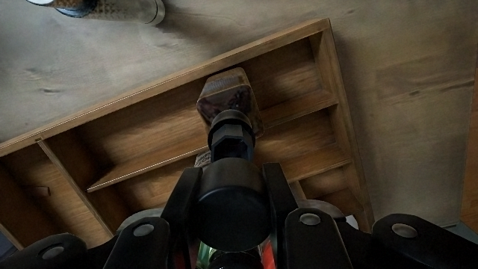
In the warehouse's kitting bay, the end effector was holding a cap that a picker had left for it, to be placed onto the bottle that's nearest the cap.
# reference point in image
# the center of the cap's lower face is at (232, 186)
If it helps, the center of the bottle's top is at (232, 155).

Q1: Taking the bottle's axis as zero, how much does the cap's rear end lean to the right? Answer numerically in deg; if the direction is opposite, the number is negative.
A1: -1.2
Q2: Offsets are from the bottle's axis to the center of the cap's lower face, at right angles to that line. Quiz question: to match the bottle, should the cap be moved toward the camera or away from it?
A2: Toward it
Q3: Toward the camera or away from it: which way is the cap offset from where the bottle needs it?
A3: Away
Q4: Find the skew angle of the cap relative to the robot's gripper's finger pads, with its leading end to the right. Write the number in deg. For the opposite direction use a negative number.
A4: -0.4
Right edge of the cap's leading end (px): (265, 185)
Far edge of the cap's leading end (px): (233, 213)
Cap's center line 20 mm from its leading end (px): (232, 221)
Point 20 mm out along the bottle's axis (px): (232, 177)
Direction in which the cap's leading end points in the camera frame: [-0.02, -0.37, 0.93]
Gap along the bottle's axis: 24.4 mm
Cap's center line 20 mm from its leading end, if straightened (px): (233, 221)
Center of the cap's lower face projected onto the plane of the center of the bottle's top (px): (232, 158)
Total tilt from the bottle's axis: 1.2 degrees
